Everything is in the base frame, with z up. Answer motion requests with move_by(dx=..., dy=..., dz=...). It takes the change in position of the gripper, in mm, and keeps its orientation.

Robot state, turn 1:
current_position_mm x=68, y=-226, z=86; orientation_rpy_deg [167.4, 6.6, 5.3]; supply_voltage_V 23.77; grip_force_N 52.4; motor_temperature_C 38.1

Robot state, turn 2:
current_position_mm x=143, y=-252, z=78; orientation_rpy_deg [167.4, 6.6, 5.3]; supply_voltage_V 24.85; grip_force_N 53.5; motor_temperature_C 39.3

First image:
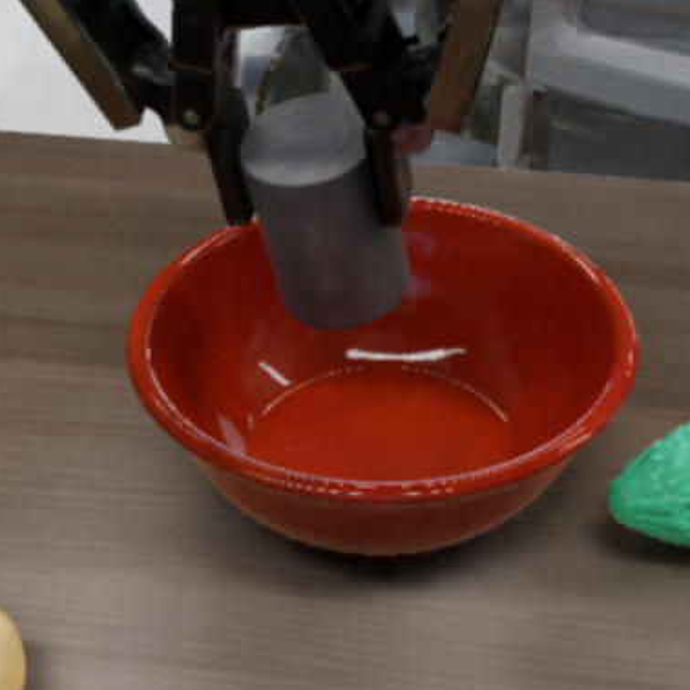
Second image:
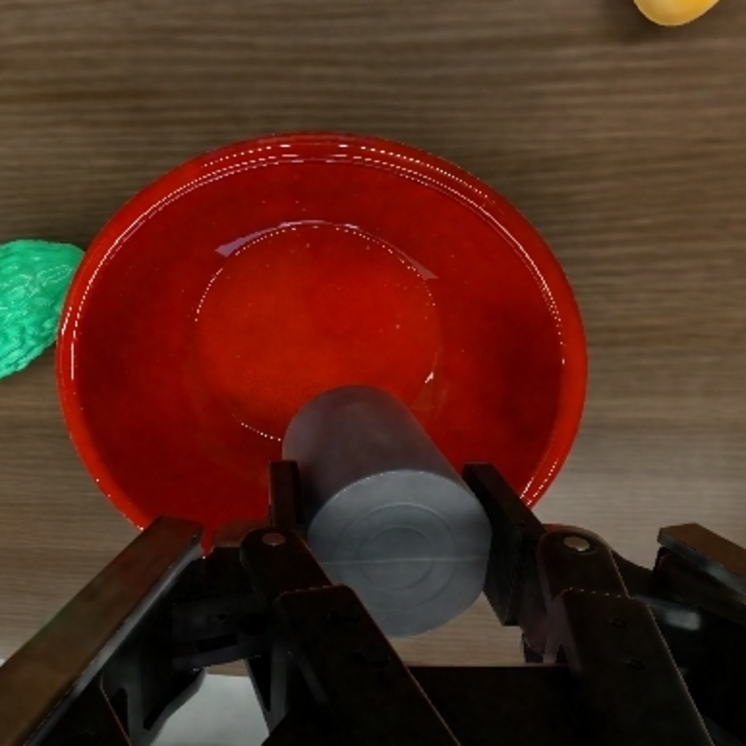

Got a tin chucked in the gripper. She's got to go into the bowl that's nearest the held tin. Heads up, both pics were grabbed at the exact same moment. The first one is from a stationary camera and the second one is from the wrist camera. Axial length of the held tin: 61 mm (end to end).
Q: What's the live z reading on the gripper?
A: 78

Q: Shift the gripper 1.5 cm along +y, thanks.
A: move_by(dx=0, dy=15, dz=0)

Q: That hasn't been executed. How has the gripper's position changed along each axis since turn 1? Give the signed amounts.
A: x=75, y=-26, z=-8
